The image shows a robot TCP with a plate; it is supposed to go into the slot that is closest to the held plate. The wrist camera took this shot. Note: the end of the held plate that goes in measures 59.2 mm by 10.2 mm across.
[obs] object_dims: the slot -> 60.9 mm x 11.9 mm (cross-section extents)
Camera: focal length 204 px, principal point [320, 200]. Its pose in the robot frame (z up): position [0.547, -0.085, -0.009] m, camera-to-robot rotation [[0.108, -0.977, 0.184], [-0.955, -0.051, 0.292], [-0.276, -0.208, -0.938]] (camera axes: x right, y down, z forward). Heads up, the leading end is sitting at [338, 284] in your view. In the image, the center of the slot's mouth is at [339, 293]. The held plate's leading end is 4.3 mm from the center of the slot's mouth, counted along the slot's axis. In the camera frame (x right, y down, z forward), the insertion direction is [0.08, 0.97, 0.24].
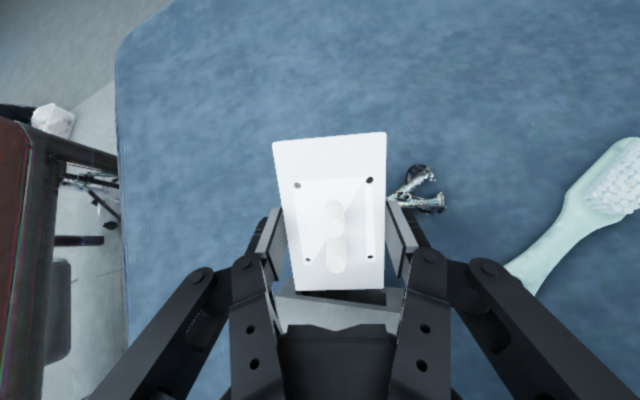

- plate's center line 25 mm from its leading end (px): [336, 254]
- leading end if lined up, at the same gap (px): [338, 288]
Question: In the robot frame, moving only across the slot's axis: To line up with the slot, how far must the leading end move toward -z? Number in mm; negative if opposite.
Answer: -3.3
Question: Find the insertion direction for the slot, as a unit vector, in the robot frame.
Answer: [-0.89, -0.06, -0.45]
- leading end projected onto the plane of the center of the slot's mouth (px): [339, 290]
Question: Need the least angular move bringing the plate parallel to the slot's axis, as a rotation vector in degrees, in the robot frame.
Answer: [-1, 6, 1]
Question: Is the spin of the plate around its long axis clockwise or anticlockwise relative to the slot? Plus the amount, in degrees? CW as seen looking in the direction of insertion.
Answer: 12 degrees anticlockwise
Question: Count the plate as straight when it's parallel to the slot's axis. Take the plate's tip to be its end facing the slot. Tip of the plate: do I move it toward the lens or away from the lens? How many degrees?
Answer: Toward the lens, 6°
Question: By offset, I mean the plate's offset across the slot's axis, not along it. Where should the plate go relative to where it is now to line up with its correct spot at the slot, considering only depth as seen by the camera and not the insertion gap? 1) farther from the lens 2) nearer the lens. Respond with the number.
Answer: 2
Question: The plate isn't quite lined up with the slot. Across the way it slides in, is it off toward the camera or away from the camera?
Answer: away
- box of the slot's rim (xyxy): [294, 283, 386, 306]
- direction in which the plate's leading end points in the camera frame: [0.09, 0.94, 0.33]
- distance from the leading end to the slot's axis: 3.8 mm
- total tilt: 6 degrees
